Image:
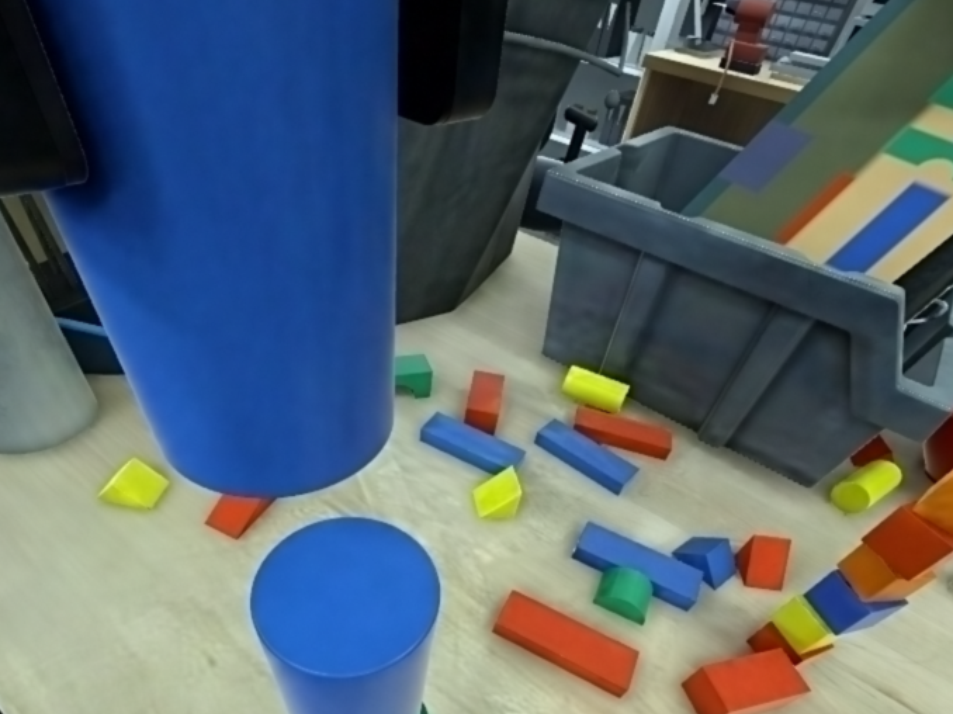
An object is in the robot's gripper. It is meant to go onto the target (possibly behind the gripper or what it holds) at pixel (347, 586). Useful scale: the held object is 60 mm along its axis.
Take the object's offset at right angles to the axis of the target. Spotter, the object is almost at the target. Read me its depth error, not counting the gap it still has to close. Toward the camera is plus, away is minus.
-11.7 mm

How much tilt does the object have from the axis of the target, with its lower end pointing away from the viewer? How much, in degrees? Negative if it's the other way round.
-1

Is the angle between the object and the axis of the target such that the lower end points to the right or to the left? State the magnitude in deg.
1° right

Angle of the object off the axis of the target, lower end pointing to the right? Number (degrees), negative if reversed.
+1
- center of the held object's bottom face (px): (280, 417)
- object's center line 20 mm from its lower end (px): (248, 258)
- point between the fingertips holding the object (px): (229, 124)
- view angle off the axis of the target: 32°
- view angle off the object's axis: 52°
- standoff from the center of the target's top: 24.7 mm
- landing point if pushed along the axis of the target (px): (301, 533)
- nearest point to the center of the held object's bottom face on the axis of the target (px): (339, 475)
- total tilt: 1°
